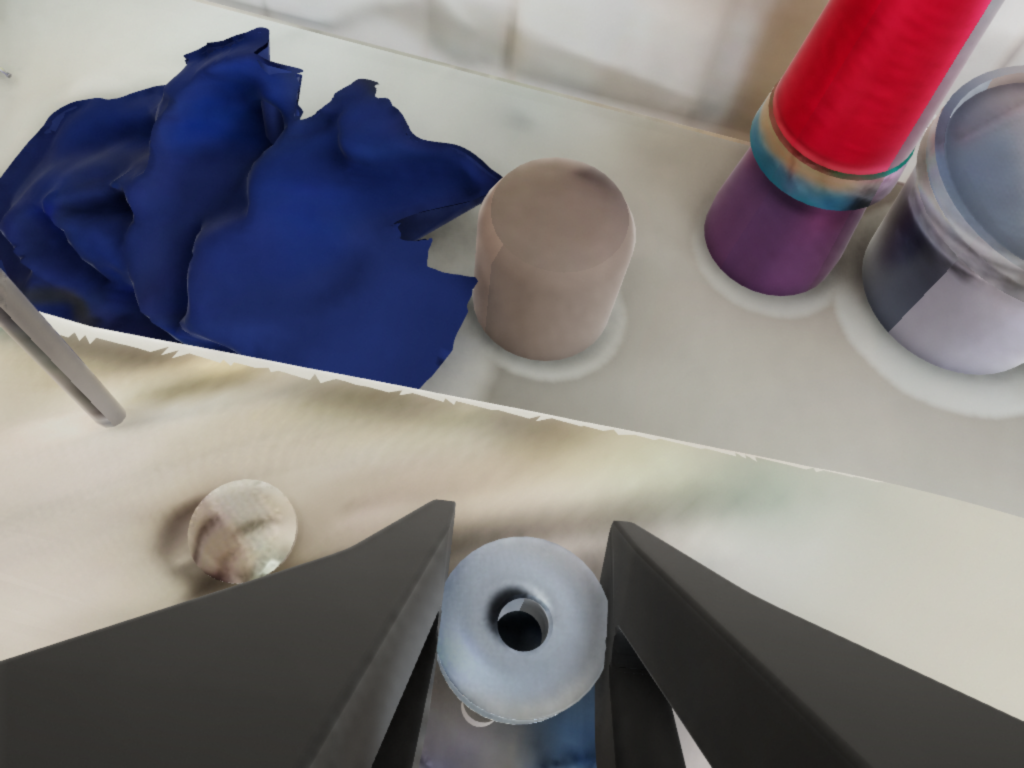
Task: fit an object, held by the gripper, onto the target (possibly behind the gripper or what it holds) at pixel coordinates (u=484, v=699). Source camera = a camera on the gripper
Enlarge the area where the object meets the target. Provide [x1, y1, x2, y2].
[420, 518, 670, 768]
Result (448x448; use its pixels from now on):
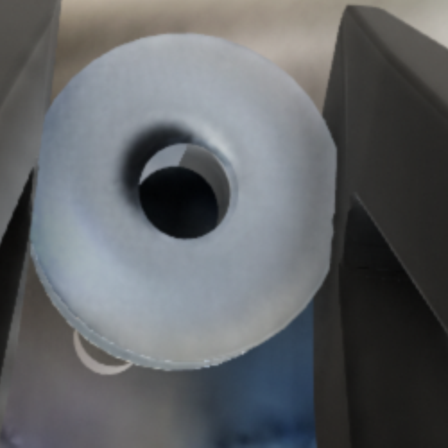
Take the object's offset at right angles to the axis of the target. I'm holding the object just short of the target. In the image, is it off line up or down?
up
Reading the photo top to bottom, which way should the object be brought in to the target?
Toward the bottom
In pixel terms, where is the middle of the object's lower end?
(175, 210)
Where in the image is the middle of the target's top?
(115, 325)
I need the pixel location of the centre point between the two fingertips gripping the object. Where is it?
(191, 67)
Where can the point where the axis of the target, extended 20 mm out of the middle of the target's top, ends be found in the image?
(129, 300)
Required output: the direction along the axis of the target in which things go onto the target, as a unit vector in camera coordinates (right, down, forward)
[-0.07, 0.41, 0.91]
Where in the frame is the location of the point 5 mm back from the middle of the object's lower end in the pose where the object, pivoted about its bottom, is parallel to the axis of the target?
(181, 199)
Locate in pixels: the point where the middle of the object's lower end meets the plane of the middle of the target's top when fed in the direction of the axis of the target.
(165, 227)
